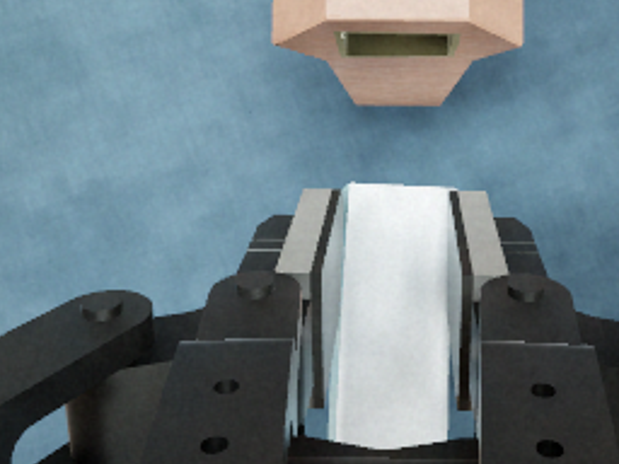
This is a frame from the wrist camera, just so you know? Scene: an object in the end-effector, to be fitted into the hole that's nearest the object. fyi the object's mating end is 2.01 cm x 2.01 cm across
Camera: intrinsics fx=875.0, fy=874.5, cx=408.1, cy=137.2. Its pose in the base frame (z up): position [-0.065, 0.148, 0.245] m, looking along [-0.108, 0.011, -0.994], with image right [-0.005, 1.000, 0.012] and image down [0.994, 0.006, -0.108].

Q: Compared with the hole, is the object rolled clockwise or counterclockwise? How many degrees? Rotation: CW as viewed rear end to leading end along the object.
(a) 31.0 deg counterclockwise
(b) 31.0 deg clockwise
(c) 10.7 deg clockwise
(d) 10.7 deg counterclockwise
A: c

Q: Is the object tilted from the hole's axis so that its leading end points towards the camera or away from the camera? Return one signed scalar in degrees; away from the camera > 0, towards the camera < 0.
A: 11.9

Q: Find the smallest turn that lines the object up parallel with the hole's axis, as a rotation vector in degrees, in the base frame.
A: [0, 12, 0]

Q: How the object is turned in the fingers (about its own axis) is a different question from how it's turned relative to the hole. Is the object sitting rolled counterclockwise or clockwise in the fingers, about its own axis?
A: clockwise

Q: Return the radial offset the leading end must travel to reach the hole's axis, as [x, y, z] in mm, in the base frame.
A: [0.0, 0.4, -0.2]

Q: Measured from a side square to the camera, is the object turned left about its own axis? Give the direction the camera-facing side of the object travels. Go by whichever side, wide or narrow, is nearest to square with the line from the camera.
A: no

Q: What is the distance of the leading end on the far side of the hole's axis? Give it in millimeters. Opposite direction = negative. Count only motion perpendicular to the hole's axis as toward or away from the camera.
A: -0.2

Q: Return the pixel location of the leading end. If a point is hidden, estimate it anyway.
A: (394, 190)

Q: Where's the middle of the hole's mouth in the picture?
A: (397, 45)

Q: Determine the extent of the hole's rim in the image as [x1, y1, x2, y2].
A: [340, 33, 454, 56]

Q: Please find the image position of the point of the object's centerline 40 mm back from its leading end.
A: (392, 412)

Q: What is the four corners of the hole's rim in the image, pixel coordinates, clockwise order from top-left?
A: (340, 33), (454, 34), (448, 56), (347, 56)

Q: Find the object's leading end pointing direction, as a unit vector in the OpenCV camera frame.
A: [0.00, -0.95, 0.31]

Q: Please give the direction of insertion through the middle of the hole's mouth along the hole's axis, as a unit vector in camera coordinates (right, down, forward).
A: [0.00, -0.99, 0.11]

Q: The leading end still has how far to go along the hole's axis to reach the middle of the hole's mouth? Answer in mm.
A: 27.9 mm

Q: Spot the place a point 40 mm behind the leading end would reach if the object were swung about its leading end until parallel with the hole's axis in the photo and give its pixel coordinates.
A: (393, 407)
